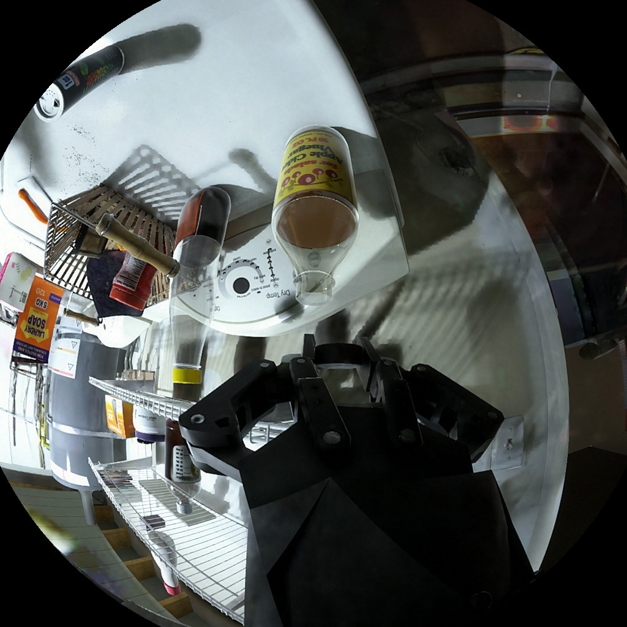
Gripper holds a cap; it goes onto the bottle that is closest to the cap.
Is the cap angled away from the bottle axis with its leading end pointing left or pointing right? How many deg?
Right, 1°

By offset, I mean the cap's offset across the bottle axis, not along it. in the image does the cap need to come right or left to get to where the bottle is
left

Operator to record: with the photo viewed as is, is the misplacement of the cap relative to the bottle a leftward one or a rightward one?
Rightward

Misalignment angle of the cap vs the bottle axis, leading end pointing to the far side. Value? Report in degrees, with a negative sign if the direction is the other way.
0
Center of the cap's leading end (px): [339, 348]
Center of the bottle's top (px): [313, 299]
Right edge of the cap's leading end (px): [362, 348]
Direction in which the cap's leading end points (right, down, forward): [0.04, -0.94, 0.34]
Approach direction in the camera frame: [0.01, -0.94, 0.34]
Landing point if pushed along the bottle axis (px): [338, 300]
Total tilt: 1°
